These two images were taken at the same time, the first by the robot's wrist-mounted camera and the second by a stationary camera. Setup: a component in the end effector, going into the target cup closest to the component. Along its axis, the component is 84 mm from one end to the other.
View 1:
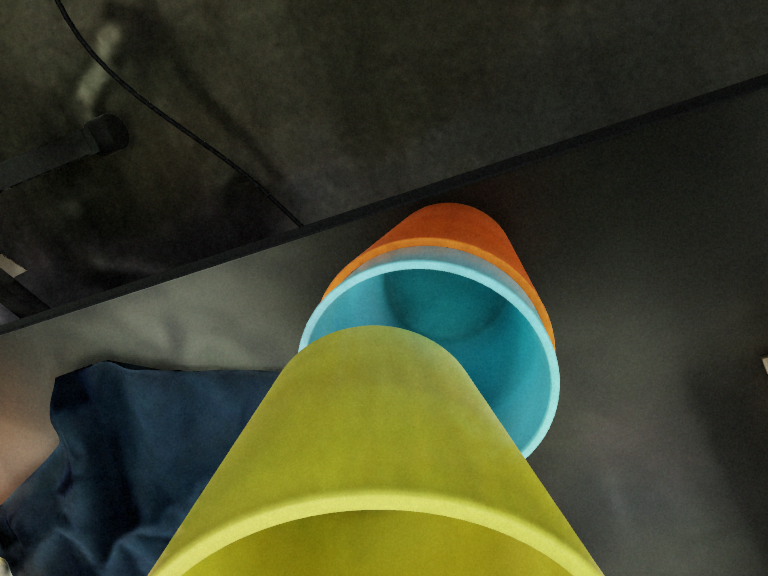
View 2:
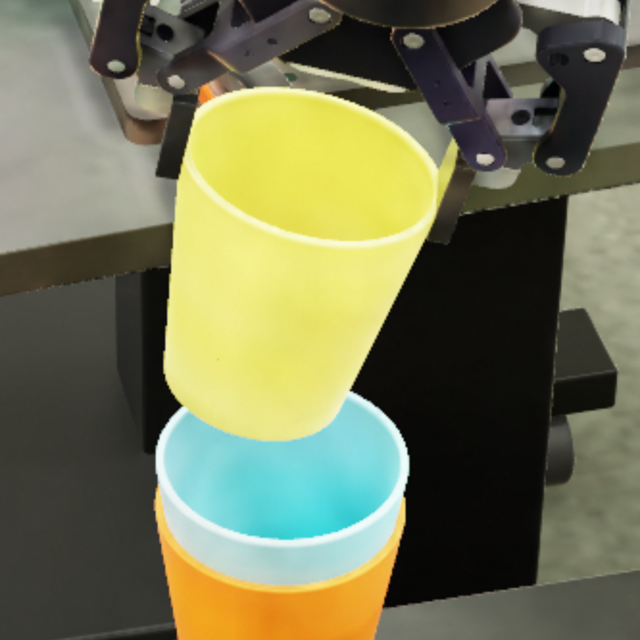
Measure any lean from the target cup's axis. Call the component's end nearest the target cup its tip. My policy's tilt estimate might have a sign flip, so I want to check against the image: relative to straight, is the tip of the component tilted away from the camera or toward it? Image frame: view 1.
The tip is tilted away from the camera.
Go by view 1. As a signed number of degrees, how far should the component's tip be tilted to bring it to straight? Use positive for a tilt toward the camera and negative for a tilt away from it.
+6°
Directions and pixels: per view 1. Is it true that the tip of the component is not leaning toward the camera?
Yes
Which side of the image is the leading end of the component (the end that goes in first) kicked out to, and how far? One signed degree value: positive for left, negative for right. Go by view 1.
10°
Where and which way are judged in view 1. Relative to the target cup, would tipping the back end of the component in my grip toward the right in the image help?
No
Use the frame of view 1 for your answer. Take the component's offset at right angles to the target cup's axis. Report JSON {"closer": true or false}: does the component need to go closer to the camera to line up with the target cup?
{"closer": false}
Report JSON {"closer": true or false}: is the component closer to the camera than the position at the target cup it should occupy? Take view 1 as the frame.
{"closer": true}
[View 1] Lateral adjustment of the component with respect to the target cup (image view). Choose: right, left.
Right
